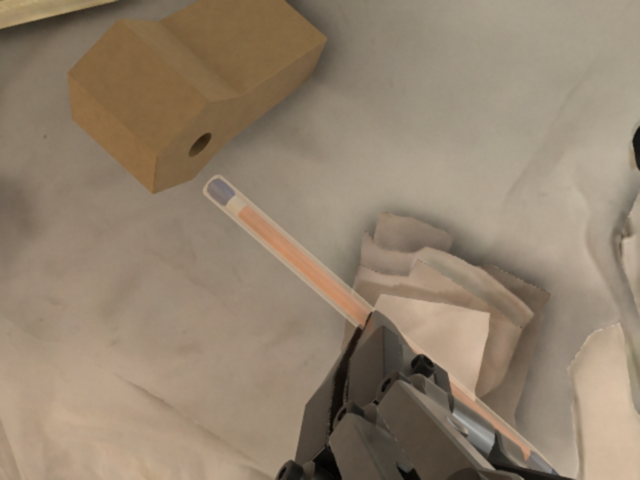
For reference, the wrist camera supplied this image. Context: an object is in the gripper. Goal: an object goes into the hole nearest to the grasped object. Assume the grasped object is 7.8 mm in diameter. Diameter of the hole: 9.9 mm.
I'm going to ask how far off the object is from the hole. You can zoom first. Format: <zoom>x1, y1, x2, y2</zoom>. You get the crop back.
<zoom>130, 110, 300, 280</zoom>
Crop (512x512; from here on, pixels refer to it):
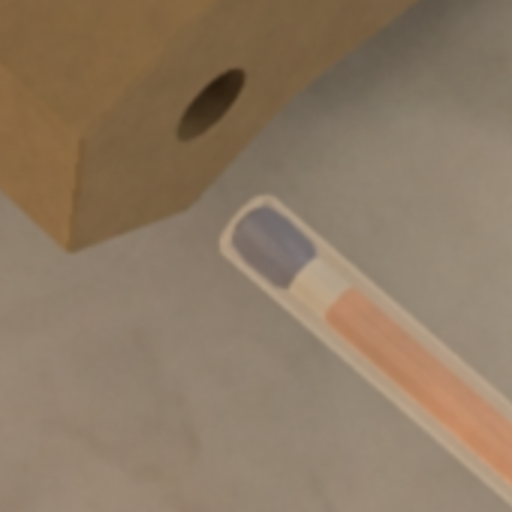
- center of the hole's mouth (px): (211, 105)
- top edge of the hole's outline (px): (244, 70)
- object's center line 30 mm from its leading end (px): (463, 412)
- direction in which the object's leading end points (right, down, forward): [-0.76, -0.65, 0.06]
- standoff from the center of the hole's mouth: 11.1 mm
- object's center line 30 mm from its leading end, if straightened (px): (457, 418)
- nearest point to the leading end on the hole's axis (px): (289, 176)
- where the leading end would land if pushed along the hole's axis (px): (163, 147)

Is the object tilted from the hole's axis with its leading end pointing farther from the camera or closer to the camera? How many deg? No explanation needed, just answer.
closer, 1°

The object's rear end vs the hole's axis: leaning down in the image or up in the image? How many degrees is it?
up, 2°

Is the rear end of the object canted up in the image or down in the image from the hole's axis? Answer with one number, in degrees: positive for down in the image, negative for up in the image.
-2

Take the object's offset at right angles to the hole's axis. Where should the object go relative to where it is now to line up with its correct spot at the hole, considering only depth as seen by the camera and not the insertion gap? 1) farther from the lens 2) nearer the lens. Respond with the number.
1
